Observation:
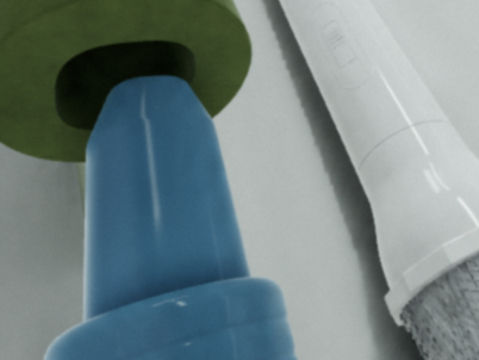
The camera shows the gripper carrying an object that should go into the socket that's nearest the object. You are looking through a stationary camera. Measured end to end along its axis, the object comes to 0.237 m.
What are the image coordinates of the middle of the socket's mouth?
(128, 87)

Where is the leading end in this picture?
(147, 98)

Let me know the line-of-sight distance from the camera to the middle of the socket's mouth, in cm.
10.2 cm

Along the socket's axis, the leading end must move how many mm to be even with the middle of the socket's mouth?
3 mm

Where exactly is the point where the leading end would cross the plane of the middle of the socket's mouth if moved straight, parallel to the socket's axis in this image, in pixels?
(144, 84)

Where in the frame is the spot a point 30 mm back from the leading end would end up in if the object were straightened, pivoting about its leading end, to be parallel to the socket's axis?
(189, 257)

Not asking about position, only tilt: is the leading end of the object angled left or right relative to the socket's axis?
right

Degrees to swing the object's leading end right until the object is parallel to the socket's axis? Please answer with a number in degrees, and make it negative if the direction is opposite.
-7

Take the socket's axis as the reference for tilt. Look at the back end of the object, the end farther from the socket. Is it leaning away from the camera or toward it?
Away

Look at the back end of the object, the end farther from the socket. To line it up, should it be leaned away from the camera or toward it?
Toward it
